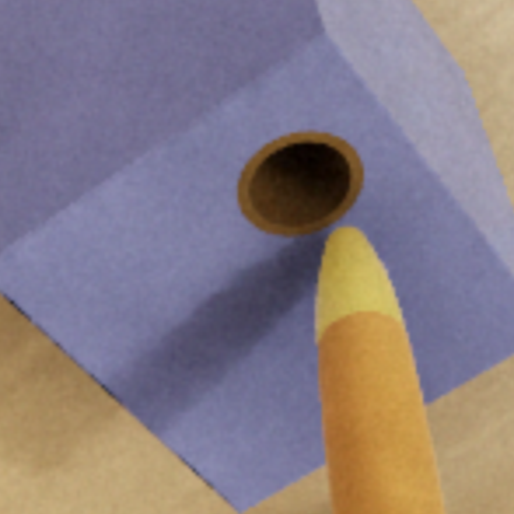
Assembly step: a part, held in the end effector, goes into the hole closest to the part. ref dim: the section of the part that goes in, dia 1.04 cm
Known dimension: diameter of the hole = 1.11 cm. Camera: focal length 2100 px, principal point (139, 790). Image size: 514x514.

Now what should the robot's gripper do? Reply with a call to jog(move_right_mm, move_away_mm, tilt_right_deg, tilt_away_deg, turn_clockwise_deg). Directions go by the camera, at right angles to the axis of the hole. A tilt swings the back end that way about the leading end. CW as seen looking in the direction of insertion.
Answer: jog(-3.0, -6.4, 5, 1, 0)
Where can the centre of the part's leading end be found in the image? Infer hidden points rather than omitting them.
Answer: (345, 239)
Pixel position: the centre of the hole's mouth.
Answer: (300, 184)
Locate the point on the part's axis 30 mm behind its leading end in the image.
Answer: (376, 441)
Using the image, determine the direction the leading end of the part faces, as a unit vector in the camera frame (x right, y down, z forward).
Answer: [-0.05, -0.82, 0.57]
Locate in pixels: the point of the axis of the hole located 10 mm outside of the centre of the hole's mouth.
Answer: (317, 246)
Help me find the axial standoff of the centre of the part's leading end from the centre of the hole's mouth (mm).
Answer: 3 mm
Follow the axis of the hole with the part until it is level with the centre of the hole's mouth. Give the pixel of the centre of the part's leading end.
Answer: (340, 220)
